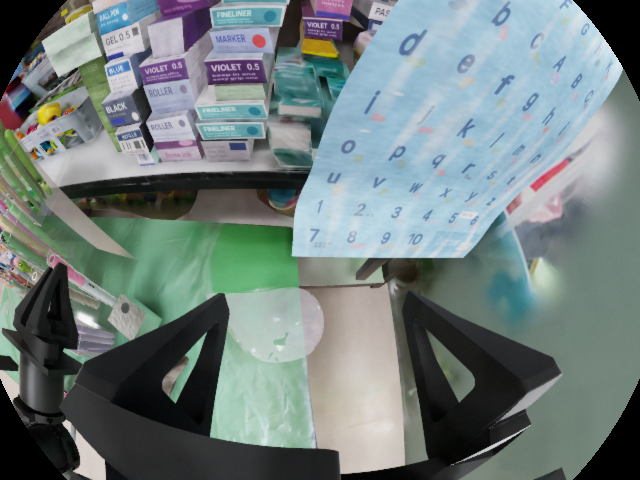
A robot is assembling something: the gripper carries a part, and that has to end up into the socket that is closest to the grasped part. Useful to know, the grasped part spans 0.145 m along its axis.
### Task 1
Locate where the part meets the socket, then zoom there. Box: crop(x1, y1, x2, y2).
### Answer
crop(40, 260, 140, 360)
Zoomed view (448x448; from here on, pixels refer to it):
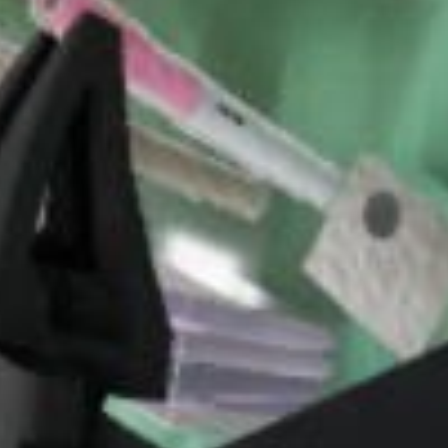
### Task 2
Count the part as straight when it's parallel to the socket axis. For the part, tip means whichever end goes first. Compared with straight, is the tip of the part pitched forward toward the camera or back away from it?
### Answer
The tip is pitched back away from the camera.
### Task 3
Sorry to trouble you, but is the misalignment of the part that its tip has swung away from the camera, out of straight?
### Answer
Yes
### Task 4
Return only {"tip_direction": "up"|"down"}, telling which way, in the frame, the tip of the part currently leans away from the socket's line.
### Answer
{"tip_direction": "down"}
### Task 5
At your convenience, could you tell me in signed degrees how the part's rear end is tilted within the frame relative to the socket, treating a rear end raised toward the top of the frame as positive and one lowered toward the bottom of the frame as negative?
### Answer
+5°
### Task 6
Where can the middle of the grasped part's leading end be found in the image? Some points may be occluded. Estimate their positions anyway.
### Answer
(330, 189)
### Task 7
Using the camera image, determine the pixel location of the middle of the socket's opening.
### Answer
(381, 215)
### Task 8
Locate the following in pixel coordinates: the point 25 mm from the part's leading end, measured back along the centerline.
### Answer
(289, 164)
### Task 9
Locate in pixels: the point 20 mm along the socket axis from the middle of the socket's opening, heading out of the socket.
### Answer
(350, 202)
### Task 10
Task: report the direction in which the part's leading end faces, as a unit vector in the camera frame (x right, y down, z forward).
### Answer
[-0.20, 0.50, 0.84]
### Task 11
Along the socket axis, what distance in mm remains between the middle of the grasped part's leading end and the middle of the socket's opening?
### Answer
Unclear from this far: about 4 to 46 mm. A closer look would settle it.
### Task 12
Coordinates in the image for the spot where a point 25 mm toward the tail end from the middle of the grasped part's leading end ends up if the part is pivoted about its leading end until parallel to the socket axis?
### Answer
(285, 171)
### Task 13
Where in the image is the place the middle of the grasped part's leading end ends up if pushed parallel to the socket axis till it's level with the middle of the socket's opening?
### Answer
(381, 209)
